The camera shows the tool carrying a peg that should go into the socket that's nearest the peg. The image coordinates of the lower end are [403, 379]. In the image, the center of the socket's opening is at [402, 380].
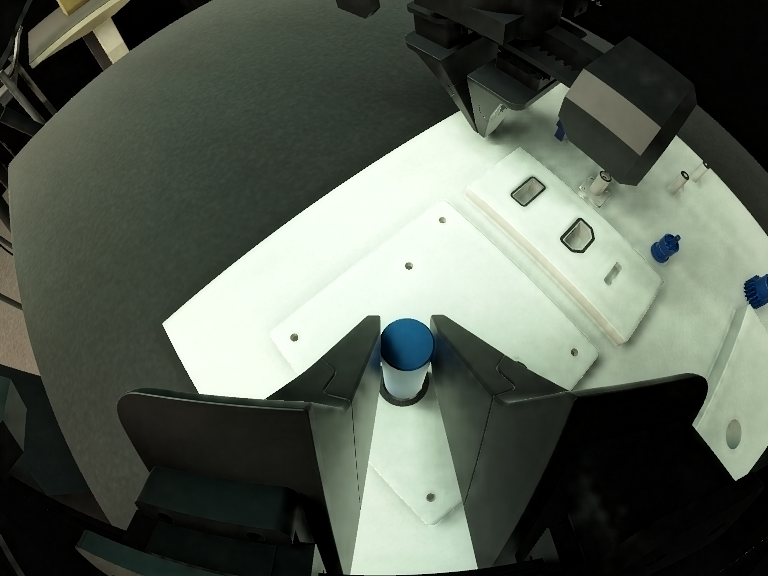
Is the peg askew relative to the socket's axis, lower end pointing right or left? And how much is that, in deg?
0°
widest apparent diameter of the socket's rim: 41 px
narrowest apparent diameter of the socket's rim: 40 px

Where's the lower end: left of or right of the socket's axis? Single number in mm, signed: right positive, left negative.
0.3
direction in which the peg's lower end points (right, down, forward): [0.03, 0.45, 0.89]
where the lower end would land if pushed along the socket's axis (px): [403, 380]
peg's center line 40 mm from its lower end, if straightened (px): [406, 364]

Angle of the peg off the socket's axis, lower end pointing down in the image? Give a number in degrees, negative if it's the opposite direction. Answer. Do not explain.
5

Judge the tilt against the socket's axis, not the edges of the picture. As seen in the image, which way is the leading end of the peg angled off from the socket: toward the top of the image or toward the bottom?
bottom
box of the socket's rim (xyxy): [382, 360, 423, 400]
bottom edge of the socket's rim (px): [403, 400]

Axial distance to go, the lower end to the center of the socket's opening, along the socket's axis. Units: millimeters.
Can't tell exactly from nearly end-on: about 0 to 8 mm. A side view would settle it.
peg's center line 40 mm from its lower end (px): [406, 352]
